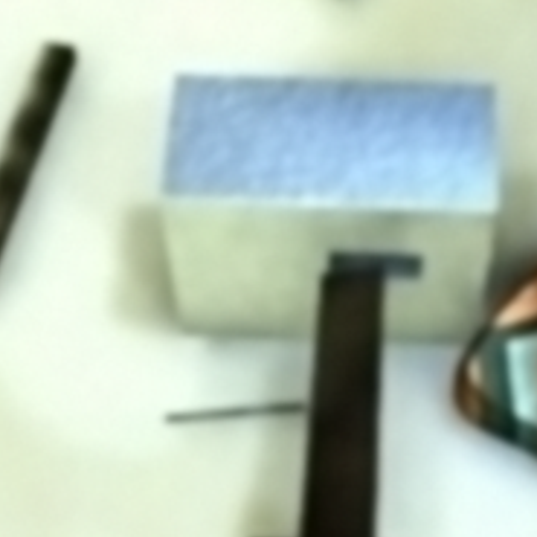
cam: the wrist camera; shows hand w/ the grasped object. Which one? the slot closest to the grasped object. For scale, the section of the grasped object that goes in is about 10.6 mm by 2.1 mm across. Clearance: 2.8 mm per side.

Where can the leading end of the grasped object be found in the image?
(352,272)

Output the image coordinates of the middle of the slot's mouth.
(375,265)

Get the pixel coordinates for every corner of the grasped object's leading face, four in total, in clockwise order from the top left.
(320,271), (383,264), (385,273), (322,280)

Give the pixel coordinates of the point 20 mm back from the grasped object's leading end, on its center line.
(348,365)

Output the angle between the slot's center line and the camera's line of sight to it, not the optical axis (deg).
56.0

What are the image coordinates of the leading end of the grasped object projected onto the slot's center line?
(374,290)

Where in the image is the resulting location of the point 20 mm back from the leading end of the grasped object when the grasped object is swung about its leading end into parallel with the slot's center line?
(348,379)

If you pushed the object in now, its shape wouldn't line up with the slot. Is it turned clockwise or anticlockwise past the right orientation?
It's turned anticlockwise past it.

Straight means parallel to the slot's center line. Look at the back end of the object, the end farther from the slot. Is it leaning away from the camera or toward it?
Toward it

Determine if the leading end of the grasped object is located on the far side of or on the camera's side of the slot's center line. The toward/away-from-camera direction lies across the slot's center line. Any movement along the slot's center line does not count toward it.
Camera's side

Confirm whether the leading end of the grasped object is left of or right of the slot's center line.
Left

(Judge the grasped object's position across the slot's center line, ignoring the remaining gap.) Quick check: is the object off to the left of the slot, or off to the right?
It's off to the left.
